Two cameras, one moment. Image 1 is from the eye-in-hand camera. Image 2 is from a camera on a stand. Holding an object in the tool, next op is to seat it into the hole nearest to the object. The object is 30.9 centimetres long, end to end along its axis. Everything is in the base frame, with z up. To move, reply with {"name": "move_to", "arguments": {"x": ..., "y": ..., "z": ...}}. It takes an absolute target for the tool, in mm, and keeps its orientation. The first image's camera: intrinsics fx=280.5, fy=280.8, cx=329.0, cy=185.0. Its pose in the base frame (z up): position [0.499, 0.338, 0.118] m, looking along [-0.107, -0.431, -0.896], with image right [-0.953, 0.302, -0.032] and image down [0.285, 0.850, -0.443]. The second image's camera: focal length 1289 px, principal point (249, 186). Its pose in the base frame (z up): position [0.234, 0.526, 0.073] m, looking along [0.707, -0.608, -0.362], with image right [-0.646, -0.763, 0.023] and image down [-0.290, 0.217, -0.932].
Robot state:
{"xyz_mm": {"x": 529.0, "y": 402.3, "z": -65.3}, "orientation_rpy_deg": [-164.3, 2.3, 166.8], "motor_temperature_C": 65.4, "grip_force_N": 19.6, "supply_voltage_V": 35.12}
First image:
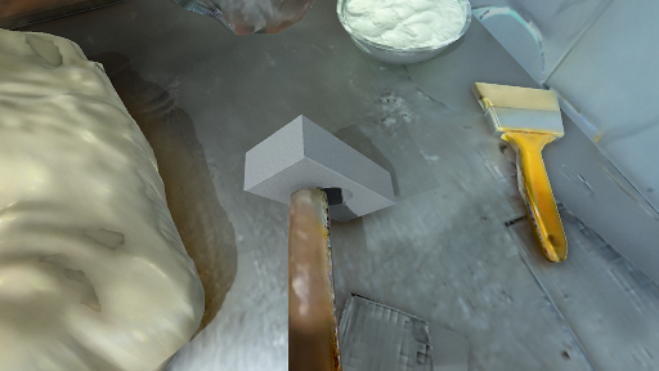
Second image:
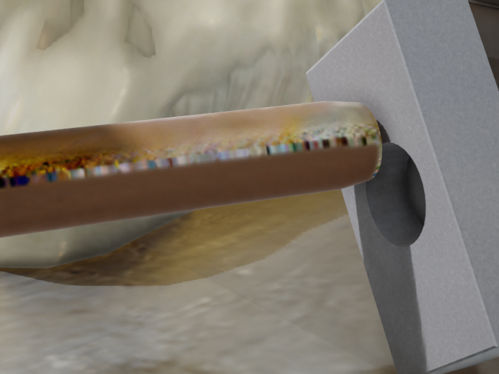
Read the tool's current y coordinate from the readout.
402.3 mm
